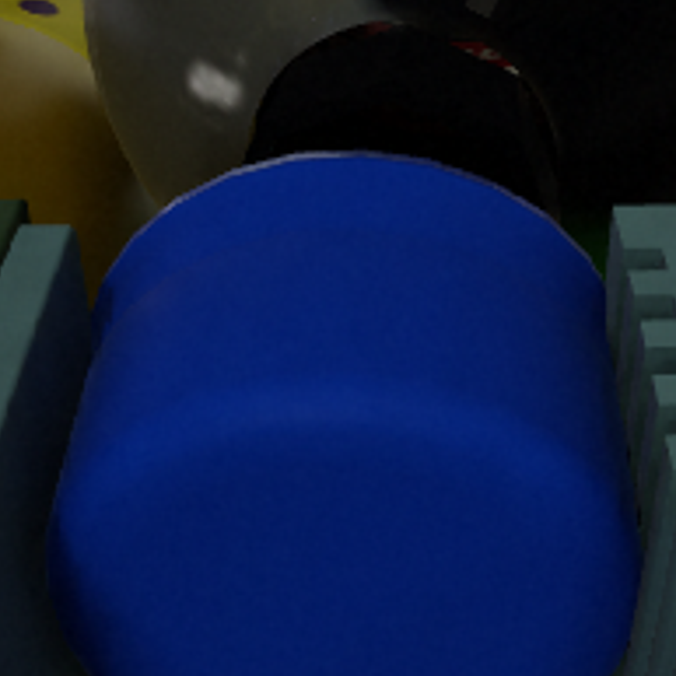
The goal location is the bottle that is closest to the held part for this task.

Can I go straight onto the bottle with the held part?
Not yet. Swing the held part's back end 6° left and 9° to the near side, pivoting on its leading end. Then guide it straight on.
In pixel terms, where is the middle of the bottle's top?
(384, 250)
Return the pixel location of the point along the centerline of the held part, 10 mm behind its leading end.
(348, 507)
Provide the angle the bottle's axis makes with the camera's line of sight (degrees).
25
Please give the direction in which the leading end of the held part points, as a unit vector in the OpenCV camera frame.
[0.03, -0.52, 0.85]
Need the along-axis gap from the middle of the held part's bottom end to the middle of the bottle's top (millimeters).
19.1
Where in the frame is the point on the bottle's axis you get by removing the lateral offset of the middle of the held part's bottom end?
(355, 386)
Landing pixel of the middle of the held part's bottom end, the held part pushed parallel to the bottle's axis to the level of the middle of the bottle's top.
(383, 249)
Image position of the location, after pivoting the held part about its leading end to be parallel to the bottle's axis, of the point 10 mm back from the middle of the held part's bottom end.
(334, 481)
